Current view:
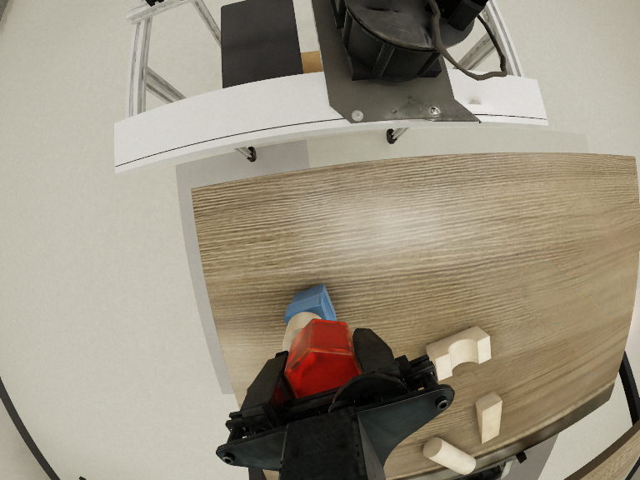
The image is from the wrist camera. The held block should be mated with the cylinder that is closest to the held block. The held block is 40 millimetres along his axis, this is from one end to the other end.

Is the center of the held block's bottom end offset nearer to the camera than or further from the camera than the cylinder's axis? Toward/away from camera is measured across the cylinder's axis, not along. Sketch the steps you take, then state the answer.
Leading end at (324, 344), cylinder at (304, 348)
Gap along the axis ≈ 0.7 mm
Pushed straight on, it lands at (324, 344)
Its miss has a component of 4.7 px nearer to the camera
Scale that way ≈ 1.37 px/mm
Offset = 4.7 / 1.37 = 3.4 mm
=> nearer

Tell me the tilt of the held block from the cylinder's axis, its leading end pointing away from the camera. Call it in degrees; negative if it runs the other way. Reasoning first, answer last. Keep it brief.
If it were straight, the held block would be seen about 27° from end-on
It's seen about 27° from end-on
Its tail end leans 27 - 27 = 0°
=> 0

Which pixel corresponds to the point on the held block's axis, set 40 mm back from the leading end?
(324, 379)

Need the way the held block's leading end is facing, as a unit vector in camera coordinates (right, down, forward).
[0.01, -0.11, 0.99]

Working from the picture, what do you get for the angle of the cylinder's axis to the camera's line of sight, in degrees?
28 deg
